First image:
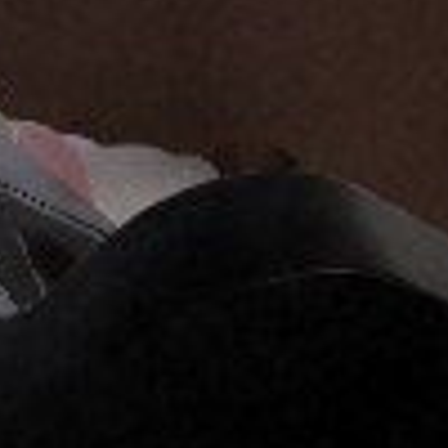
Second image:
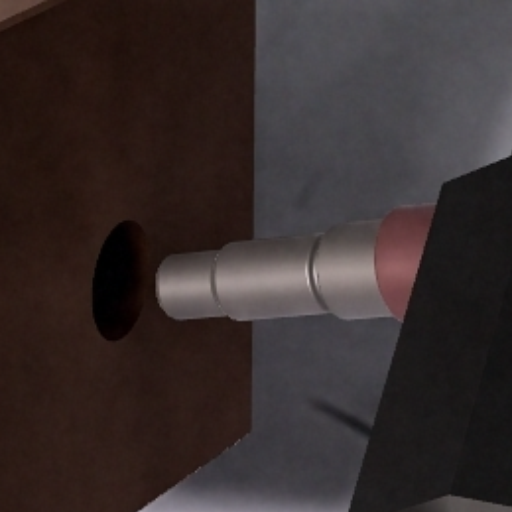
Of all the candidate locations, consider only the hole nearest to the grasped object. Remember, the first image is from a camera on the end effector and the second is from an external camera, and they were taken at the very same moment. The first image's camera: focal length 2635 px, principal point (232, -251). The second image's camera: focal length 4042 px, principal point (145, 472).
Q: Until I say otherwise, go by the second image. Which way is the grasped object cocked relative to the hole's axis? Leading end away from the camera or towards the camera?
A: Away
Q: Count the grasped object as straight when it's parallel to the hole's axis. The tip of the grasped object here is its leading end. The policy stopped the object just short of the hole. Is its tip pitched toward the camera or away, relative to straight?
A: Its tip is pitched away from the camera.
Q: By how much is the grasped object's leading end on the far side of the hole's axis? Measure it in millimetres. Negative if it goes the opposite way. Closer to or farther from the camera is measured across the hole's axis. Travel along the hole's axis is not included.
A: 3
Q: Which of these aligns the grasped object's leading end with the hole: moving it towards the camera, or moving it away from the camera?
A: Towards
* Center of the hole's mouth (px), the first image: (239, 220)
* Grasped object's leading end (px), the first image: (188, 198)
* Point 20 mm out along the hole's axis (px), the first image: (130, 164)
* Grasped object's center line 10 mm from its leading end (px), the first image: (141, 200)
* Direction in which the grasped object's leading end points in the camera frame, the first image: [0.38, 0.13, 0.91]
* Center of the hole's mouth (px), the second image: (121, 280)
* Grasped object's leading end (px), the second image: (170, 287)
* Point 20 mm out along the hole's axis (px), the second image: (271, 306)
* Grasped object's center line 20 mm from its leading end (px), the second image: (309, 274)
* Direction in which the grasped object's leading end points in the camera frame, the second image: [-0.81, 0.05, 0.59]
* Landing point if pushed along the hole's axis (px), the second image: (131, 280)
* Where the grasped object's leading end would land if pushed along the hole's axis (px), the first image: (216, 212)
